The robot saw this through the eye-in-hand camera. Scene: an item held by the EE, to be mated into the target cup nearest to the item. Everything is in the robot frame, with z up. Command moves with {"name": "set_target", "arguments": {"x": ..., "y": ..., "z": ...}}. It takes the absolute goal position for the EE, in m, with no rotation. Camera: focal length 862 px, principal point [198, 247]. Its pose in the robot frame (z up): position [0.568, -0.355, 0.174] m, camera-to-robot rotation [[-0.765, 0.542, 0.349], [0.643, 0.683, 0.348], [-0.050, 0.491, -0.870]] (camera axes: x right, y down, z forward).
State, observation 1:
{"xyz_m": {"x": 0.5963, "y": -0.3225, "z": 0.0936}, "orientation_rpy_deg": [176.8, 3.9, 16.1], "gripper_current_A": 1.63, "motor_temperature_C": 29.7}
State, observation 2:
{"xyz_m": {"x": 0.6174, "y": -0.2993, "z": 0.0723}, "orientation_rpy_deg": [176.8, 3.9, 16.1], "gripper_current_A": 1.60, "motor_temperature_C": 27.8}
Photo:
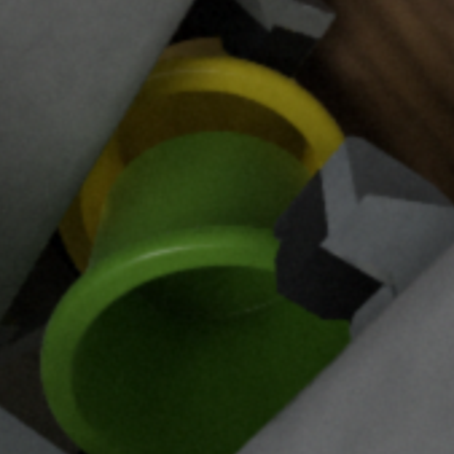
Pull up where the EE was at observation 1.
{"x": 0.5963, "y": -0.3225, "z": 0.0936}
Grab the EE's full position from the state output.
{"x": 0.6174, "y": -0.2993, "z": 0.0723}
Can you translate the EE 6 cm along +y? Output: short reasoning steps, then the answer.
Now at {"x": 0.6174, "y": -0.2993, "z": 0.0723}
Move by {"x": 0.0000, "y": 0.0600, "z": 0.0000}
x: 0.6174 + 0.0000 = 0.6174
y: -0.2993 + 0.0600 = -0.2393
z: 0.0723 + 0.0000 = 0.0723
Answer: {"name": "set_target", "arguments": {"x": 0.6174, "y": -0.2393, "z": 0.0723}}
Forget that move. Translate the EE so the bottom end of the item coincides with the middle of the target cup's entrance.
{"name": "set_target", "arguments": {"x": 0.6182, "y": -0.3014, "z": 0.0672}}
